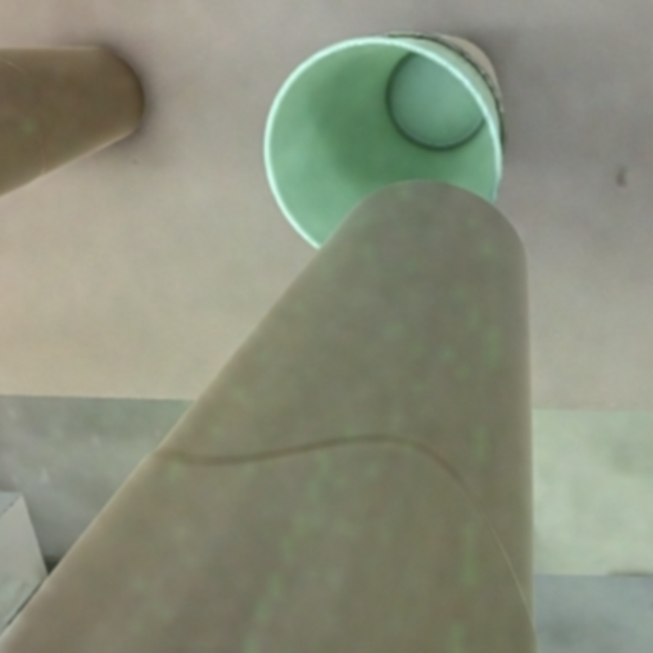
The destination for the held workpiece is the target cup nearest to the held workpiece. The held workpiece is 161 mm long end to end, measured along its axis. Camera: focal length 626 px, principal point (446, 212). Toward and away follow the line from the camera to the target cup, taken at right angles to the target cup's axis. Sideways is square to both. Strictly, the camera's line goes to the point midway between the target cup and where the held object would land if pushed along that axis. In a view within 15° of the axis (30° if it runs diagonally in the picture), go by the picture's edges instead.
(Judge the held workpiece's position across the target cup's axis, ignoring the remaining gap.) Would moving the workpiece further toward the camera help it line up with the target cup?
Yes

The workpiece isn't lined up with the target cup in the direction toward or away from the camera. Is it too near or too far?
Too far

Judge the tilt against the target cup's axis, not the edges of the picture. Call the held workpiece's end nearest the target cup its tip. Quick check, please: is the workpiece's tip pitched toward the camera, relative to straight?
Yes

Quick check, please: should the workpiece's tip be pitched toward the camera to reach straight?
No
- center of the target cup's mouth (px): (379, 163)
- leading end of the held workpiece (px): (431, 264)
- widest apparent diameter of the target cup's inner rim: 231 px
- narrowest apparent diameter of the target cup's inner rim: 215 px
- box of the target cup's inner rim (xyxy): [270, 45, 493, 268]
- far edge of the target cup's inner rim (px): (331, 253)
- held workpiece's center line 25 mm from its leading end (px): (416, 309)
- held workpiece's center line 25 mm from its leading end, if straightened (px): (420, 297)
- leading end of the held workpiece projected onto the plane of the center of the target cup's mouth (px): (440, 239)
